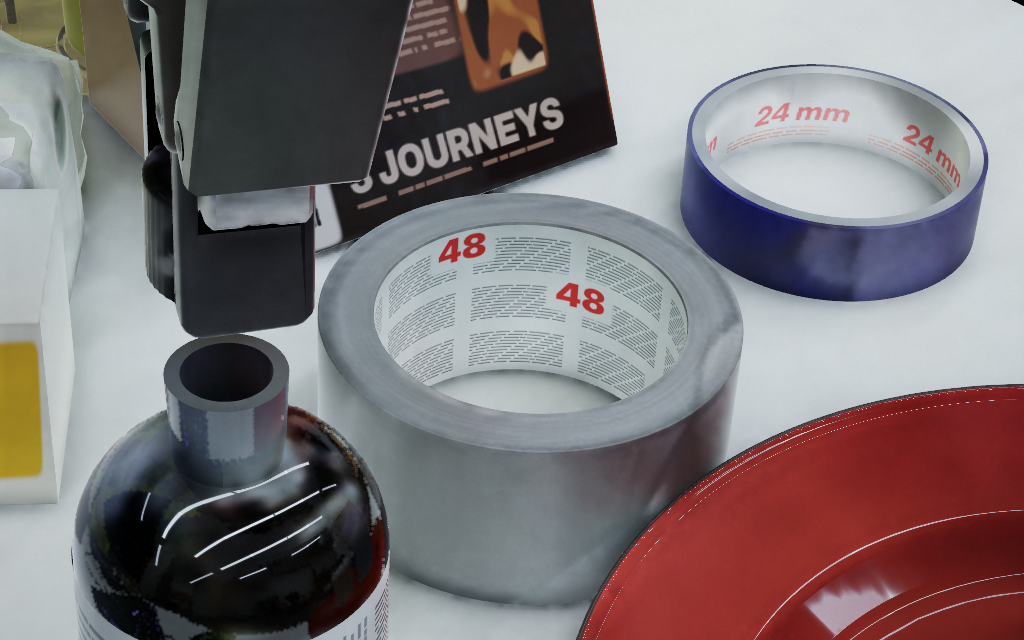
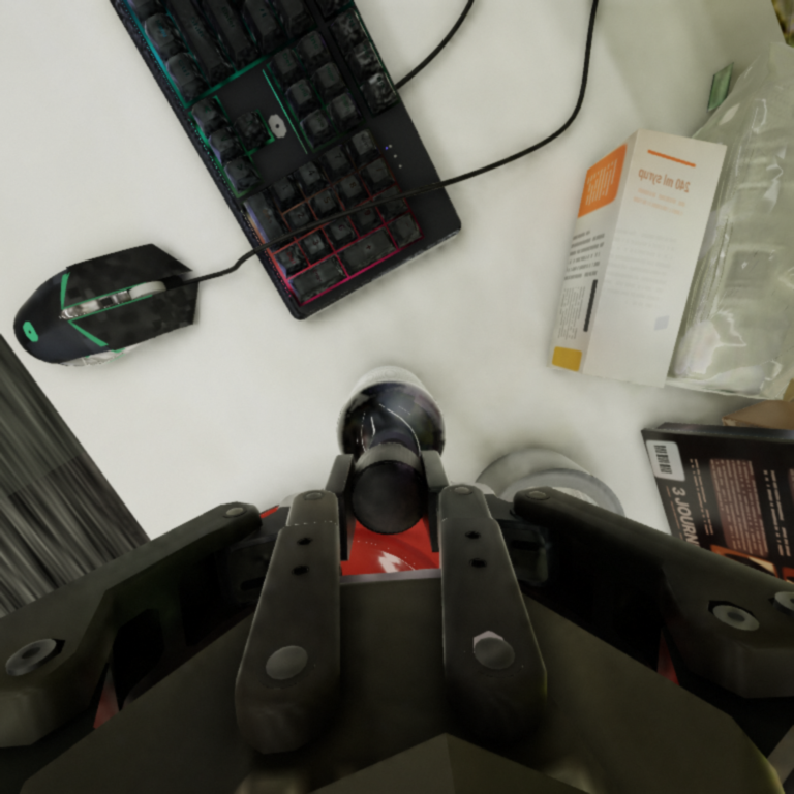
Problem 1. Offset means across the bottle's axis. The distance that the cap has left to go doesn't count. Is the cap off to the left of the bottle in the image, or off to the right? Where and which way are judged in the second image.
It's off to the left.
